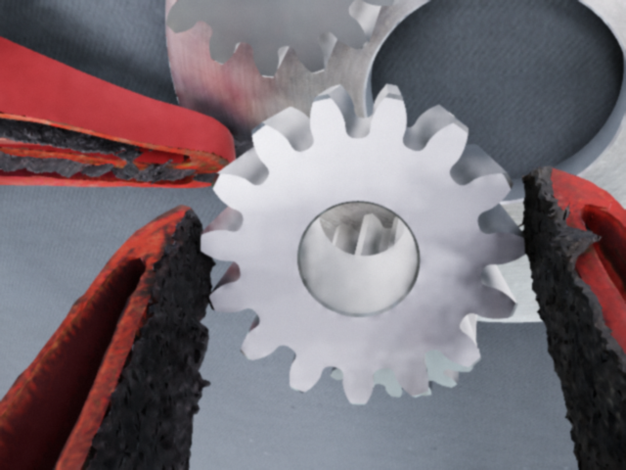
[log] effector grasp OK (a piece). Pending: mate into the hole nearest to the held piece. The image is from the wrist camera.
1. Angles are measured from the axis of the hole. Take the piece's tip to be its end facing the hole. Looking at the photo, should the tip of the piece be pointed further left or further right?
It should be pointed further right.

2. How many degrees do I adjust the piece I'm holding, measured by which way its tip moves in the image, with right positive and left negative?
6°

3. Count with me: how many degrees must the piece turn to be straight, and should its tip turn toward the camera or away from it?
29 degrees, toward the camera.

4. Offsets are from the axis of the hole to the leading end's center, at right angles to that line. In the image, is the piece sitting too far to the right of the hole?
No

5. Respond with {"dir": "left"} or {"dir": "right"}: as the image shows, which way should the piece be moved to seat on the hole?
{"dir": "right"}

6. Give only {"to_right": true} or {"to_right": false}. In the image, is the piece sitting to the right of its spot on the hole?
{"to_right": false}
